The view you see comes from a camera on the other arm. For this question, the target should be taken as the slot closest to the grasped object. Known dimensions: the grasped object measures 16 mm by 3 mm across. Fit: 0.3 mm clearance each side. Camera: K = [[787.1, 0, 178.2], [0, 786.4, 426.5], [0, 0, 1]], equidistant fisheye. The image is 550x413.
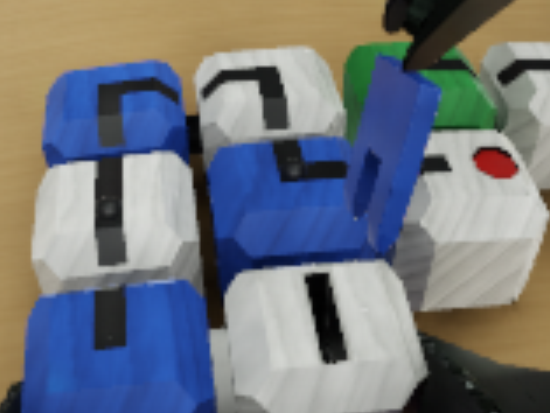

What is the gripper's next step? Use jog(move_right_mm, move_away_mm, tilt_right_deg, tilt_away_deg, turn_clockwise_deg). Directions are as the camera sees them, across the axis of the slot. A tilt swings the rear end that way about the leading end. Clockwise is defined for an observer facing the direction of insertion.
jog(-4.1, -1.0, -9, -23, 1)
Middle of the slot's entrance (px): [325, 313]
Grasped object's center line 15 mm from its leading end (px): [393, 124]
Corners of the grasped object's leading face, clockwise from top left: [341, 206], [355, 209], [389, 257], [373, 255]
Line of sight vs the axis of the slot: 39°
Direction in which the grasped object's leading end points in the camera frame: [-0.15, 0.78, 0.61]
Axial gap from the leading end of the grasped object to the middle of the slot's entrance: 17 mm
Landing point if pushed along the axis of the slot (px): [353, 311]
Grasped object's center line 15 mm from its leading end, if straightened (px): [374, 141]
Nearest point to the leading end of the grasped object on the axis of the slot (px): [332, 232]
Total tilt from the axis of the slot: 25°
